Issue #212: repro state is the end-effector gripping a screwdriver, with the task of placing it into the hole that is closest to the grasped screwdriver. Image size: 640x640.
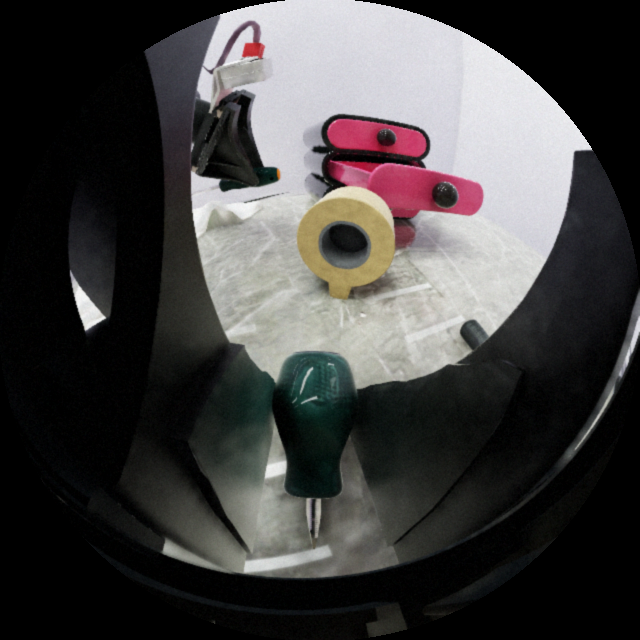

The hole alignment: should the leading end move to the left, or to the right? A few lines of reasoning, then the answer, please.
Leading end at (316,352), hole at (344,246)
Gap along the axis ≈ 101.9 mm
Pushed straight in, it lands at (352,247)
Its miss has a component of 8.7 px to the right
Scale that way ≈ 1.3 px/mm
Offset = 8.7 / 1.3 = 6.7 mm
=> Left

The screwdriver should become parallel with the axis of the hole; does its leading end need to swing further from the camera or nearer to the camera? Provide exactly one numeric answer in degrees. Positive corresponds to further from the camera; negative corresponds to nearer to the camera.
25

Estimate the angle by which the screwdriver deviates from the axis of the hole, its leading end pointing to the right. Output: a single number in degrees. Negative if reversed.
-19

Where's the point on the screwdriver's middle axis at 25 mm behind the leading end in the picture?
(315,411)

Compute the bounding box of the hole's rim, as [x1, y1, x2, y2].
[321, 224, 367, 266]

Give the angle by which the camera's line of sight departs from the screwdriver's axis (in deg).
82

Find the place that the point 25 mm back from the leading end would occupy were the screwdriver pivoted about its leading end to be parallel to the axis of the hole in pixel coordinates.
(297,405)
